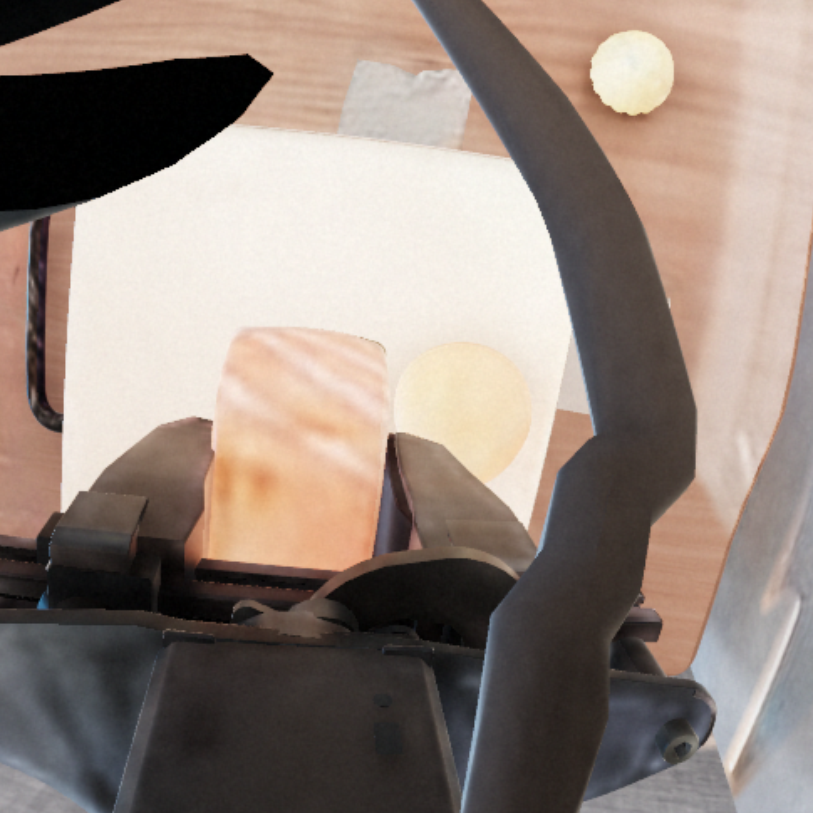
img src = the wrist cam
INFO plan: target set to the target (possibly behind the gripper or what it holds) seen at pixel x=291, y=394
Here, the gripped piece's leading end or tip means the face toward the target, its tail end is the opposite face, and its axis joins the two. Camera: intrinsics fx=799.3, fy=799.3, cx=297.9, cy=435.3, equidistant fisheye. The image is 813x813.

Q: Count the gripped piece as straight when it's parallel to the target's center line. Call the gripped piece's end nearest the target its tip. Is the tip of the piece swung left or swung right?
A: It's swung left.

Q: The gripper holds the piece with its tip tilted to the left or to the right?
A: The tip is tilted to the left.

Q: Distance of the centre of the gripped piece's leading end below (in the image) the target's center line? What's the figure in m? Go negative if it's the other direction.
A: -0.0046

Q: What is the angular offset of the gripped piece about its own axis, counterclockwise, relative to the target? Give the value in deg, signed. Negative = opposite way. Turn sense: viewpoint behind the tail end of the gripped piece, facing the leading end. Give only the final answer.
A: +2.5

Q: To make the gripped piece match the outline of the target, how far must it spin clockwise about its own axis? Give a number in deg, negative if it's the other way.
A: +2.5

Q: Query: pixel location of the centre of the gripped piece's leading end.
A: x=297, y=459

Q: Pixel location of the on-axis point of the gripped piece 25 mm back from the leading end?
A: x=293, y=504

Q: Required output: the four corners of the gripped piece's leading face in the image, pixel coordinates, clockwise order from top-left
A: x=230, y=320, x=387, y=334, x=358, y=586, x=214, y=573

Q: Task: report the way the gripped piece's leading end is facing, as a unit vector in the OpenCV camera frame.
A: [0.02, -0.26, 0.97]

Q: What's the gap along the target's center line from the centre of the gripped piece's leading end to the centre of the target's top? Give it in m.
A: 0.0705 m

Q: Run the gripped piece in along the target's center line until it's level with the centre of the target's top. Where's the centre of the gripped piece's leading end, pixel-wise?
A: x=360, y=382

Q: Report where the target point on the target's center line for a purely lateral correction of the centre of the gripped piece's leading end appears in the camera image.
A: x=201, y=474
